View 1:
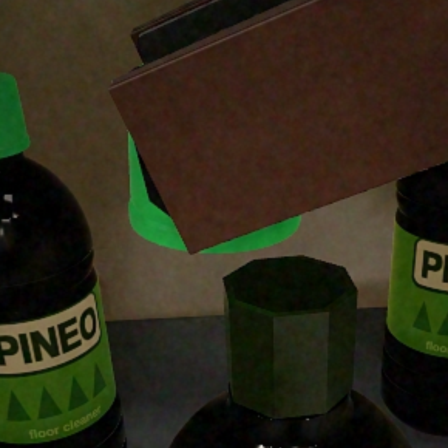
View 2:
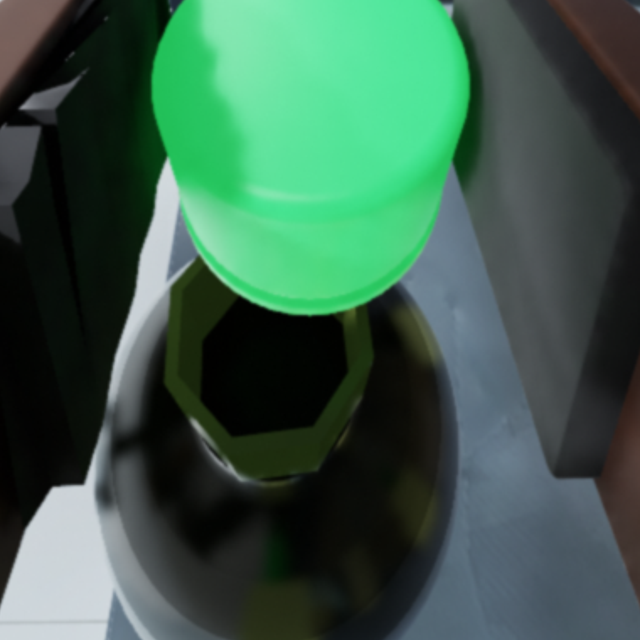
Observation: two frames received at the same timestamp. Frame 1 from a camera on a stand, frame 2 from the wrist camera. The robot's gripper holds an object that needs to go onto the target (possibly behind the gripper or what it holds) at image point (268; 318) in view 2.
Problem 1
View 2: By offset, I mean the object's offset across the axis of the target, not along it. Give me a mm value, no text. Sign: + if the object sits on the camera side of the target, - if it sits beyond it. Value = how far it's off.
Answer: -12.1

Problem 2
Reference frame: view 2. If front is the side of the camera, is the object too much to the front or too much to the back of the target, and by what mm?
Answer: Too much to the back, 12.1 mm.

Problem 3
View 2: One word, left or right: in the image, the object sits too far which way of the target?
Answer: right

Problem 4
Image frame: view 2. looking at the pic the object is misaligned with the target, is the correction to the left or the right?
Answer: to the left

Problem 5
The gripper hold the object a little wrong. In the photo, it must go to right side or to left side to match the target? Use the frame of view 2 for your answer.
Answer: Left side

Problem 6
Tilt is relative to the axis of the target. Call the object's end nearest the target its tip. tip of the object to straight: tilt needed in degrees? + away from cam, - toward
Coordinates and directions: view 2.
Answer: -3°
